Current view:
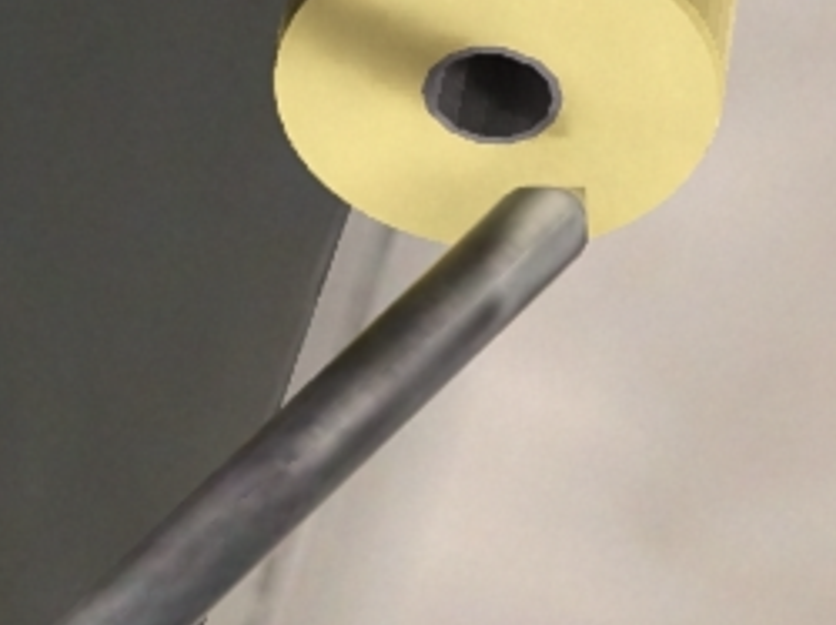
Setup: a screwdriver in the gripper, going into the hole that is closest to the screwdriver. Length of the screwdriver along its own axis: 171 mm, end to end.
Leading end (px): [584, 185]
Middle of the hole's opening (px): [491, 95]
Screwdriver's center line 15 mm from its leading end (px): [380, 384]
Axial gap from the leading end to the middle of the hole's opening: 2 mm
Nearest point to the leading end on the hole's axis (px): [484, 133]
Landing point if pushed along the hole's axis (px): [591, 147]
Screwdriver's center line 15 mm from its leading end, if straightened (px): [541, 447]
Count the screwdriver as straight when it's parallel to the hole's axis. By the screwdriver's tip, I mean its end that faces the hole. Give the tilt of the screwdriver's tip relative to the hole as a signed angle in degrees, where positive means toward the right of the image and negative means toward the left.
+25°
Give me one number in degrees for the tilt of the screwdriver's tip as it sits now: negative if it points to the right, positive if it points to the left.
-25°
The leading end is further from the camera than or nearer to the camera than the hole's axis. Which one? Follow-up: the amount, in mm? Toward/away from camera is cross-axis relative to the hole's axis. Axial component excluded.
2 mm further
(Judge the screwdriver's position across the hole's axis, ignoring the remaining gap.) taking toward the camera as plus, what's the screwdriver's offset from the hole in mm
-2 mm
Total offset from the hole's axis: 5 mm
